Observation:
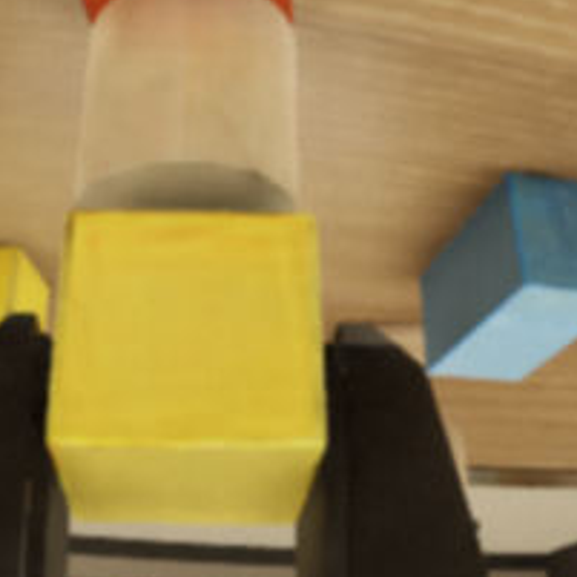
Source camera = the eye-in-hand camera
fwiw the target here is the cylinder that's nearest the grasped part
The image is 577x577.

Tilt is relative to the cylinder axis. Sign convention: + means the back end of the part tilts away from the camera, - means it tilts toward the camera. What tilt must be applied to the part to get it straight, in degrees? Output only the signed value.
+6
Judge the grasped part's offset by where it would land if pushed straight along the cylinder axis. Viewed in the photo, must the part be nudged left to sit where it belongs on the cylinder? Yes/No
Yes
